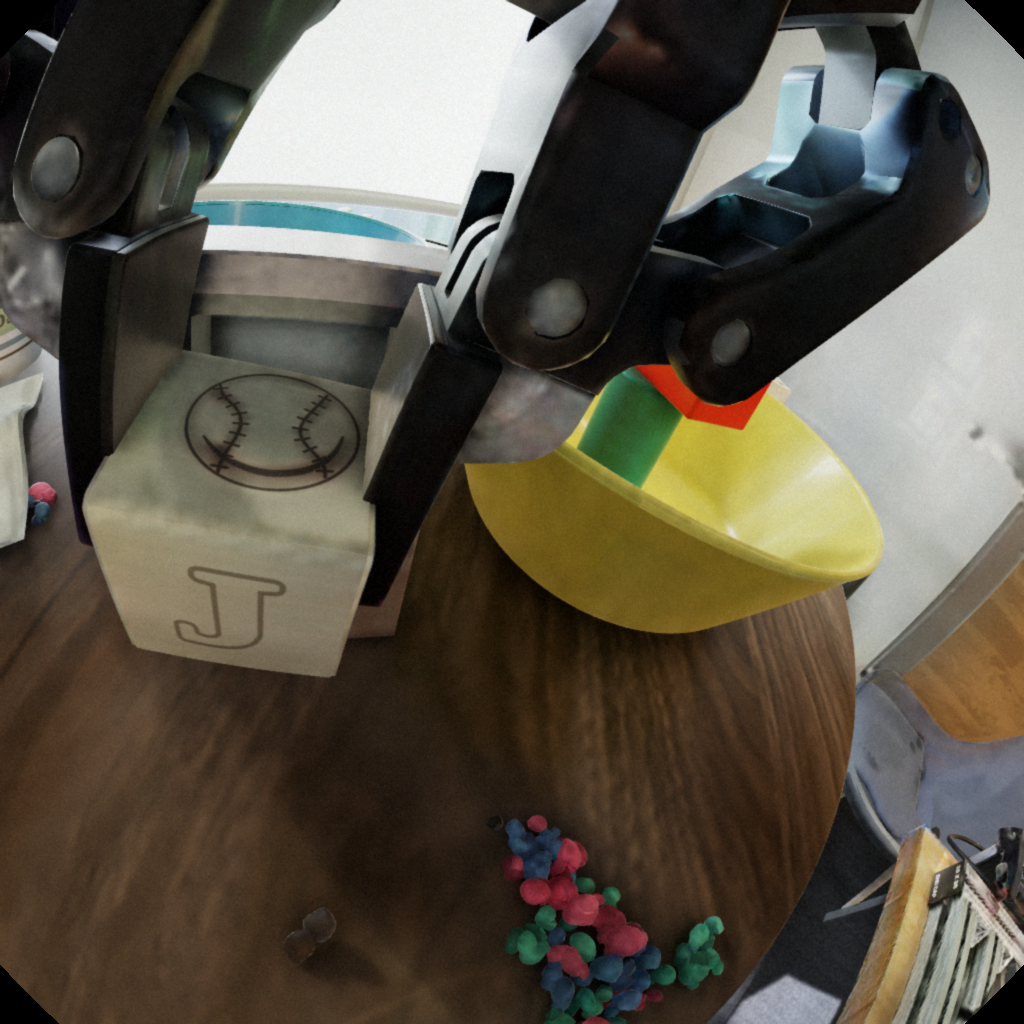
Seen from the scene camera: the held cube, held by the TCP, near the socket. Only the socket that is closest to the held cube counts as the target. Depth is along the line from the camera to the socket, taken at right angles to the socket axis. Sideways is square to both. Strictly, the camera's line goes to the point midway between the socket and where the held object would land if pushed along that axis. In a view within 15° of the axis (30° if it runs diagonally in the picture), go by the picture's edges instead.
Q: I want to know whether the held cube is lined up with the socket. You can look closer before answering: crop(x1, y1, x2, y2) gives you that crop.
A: crop(0, 130, 530, 660)
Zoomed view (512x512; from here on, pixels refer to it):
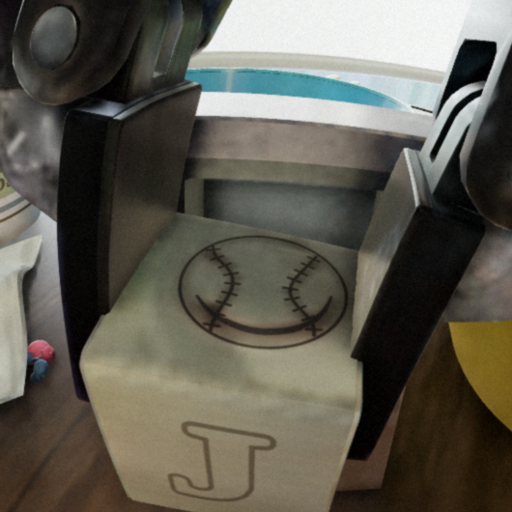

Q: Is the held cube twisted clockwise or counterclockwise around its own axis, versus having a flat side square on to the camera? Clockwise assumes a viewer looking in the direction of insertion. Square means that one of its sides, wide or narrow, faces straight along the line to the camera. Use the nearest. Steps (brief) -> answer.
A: Across its leading end, its midline runs from [171, 289] to [346, 323]
Square to the camera, that would run from [172, 279] to [342, 333]
So it's rolled about 8° counterclockwise
Answer: counterclockwise

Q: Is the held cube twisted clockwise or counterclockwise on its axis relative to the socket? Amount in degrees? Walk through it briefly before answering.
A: Across its leading end, its midline runs from [171, 289] to [346, 323]
Matched to the socket, that would run from [172, 297] to [347, 316]
So it's rolled about 6° clockwise
Answer: clockwise, 6°

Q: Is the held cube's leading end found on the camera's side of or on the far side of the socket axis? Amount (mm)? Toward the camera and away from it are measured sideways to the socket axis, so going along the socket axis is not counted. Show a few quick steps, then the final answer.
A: Leading end at [257, 306], socket at [281, 274]
Gap along the axis ≈ 5.1 mm
Pushed straight in, it lands at [259, 288]
Its miss has a component of 16.1 px away from the camera
Scale that way ≈ 5.02 px/mm
Offset = 16.1 / 5.02 = 3.2 mm
Answer: far side, 3.2 mm

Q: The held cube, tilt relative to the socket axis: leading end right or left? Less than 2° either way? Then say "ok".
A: right

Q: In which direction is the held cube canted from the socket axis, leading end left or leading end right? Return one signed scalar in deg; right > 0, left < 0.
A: 7

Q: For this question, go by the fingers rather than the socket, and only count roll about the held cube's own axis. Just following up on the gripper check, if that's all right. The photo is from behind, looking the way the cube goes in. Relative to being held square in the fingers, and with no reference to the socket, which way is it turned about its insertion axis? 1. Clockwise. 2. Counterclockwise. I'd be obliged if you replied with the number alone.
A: 2

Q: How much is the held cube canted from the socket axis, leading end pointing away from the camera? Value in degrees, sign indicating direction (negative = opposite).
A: -4

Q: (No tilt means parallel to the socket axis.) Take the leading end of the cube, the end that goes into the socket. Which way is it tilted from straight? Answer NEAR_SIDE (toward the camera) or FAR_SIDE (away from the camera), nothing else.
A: NEAR_SIDE
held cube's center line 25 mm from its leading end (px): [223, 434]
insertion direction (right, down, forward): [-0.32, -0.69, 0.65]
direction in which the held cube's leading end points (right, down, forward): [-0.18, -0.72, 0.66]
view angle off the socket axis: 32°
